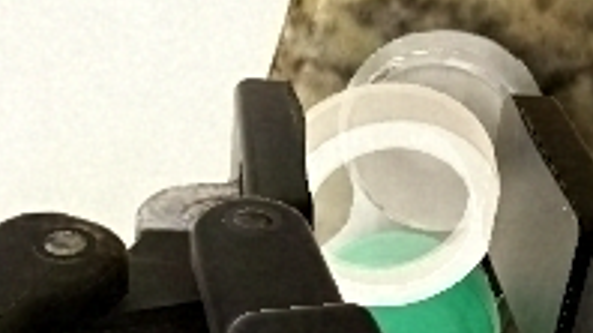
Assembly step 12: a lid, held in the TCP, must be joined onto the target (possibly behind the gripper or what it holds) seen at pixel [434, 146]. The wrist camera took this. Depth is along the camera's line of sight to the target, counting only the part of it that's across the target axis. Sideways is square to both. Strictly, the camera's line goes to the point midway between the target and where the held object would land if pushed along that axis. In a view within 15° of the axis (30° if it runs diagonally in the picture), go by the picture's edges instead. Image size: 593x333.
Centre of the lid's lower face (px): [381, 183]
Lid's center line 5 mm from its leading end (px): [386, 203]
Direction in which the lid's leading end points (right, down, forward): [-0.03, -0.57, 0.82]
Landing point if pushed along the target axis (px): [398, 151]
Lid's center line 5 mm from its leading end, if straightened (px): [374, 196]

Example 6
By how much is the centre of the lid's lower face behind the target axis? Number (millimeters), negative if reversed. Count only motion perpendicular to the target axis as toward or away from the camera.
3.1

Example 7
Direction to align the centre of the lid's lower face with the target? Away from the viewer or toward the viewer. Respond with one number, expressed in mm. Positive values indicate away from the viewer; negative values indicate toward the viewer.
-3.1

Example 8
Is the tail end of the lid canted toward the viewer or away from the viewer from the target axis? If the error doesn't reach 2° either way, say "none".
Away

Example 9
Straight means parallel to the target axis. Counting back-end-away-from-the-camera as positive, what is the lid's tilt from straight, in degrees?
4.8 degrees

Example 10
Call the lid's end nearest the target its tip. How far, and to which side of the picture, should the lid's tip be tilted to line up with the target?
20.8° to the right
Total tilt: 21.3°
